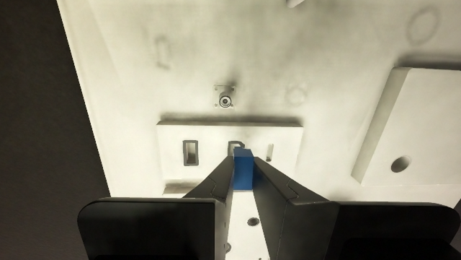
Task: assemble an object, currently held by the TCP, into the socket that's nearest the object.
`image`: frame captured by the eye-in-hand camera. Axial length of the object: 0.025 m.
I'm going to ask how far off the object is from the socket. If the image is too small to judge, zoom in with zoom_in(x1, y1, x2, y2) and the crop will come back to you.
zoom_in(190, 100, 290, 200)
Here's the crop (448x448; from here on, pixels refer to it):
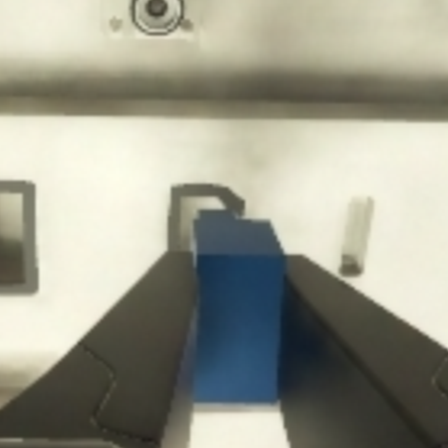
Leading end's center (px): (222, 260)
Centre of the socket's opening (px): (204, 240)
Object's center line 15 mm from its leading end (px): (230, 298)
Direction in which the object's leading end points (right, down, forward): [-0.02, -0.21, 0.98]
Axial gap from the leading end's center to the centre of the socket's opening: 16.7 mm
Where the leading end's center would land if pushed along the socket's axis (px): (210, 211)
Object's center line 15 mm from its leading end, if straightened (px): (236, 316)
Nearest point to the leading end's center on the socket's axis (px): (216, 292)
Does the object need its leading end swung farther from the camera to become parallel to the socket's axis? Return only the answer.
No
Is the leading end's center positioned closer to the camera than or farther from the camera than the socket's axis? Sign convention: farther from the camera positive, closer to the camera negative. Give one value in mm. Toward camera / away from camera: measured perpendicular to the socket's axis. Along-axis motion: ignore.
-5.7
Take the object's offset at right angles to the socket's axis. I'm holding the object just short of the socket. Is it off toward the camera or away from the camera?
It's off toward the camera.
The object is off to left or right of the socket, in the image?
Right
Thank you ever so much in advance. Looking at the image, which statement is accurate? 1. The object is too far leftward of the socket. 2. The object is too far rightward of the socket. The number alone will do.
2
